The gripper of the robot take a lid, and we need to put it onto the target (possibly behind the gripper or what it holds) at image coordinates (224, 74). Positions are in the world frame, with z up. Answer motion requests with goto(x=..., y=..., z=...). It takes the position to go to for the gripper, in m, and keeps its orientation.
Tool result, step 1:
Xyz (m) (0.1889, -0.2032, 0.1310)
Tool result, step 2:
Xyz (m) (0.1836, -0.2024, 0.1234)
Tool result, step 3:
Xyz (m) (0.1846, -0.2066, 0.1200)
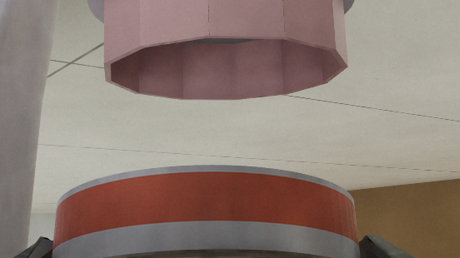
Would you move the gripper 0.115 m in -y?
goto(x=0.1846, y=-0.3216, z=0.1200)
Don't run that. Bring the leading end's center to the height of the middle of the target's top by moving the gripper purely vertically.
goto(x=0.1846, y=-0.2066, z=0.0852)
